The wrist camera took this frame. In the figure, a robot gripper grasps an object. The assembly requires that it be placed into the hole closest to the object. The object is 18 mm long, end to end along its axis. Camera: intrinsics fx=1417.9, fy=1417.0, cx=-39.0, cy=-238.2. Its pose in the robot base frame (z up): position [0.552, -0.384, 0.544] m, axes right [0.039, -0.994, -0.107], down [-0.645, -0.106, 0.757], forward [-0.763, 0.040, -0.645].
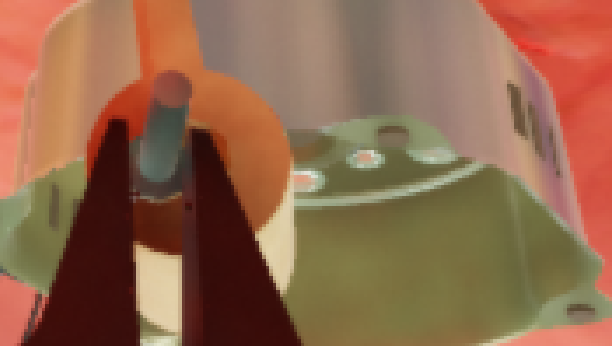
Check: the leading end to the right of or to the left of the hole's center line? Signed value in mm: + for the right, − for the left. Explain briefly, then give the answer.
Leading end at [154, 175], hole at [186, 158]
Gap along the axis ≈ 4.1 mm
Pushed straight in, it lands at [158, 195]
Its miss has a component of 34.4 px to the left
Scale that way ≈ 10.68 px/mm
Offset = 34.4 / 10.68 = 3.2 mm
So: -3.2
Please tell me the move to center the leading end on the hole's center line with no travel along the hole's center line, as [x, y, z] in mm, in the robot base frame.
[0.6, -2.6, -3.7]
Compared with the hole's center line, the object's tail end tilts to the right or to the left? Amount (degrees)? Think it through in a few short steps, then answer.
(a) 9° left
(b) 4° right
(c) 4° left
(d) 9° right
Leading end at [154, 175]
10 mm back along its center line: [164, 129]
If it were straight, that would be at [144, 124]
The difference has a component of 18.3 px to the right
At about 11.68 px/mm, that's 18.3 / 11.68 = 1.6 mm
Its tail end leans asin(1.6 / 10) = 9° that way, so its leading end points to the left
So: d
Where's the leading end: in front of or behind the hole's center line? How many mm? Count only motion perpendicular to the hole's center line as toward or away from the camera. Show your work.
Leading end at [154, 175], hole at [186, 158]
Gap along the axis ≈ 4.1 mm
Pushed straight in, it lands at [158, 195]
Its miss has a component of 32.6 px toward the viewer
Scale that way ≈ 10.07 px/mm
Offset = 32.6 / 10.07 = 3.2 mm
So: in front, 3.2 mm
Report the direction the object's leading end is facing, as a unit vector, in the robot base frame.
[-1.00, -0.06, -0.03]
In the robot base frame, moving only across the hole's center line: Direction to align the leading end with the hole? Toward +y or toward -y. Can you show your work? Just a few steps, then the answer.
Move to the right ≈ 3.2 mm, along [0.22, -0.96, -0.17]
Move away from the viewer ≈ 3.2 mm, along [-0.04, 0.16, -0.99]
y: 3.2 × -0.96 + 3.2 × 0.16 = -2.6 mm
So: -y
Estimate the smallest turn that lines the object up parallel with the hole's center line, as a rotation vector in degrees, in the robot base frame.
[0, 2, 9]
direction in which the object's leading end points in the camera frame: [0.02, 0.63, 0.78]
